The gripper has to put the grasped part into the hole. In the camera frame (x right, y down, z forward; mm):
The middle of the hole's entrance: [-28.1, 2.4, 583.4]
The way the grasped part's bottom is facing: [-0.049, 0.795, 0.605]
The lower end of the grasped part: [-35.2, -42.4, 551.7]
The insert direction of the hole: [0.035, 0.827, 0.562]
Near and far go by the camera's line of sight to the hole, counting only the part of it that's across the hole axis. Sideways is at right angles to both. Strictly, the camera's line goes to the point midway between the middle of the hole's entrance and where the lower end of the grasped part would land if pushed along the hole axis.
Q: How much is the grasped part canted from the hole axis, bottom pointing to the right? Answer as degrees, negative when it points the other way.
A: -5
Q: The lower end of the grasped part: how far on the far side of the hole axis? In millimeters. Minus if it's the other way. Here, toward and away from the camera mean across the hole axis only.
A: -0.6
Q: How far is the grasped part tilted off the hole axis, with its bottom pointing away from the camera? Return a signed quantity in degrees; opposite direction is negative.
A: 3
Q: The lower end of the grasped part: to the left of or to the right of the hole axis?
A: Left
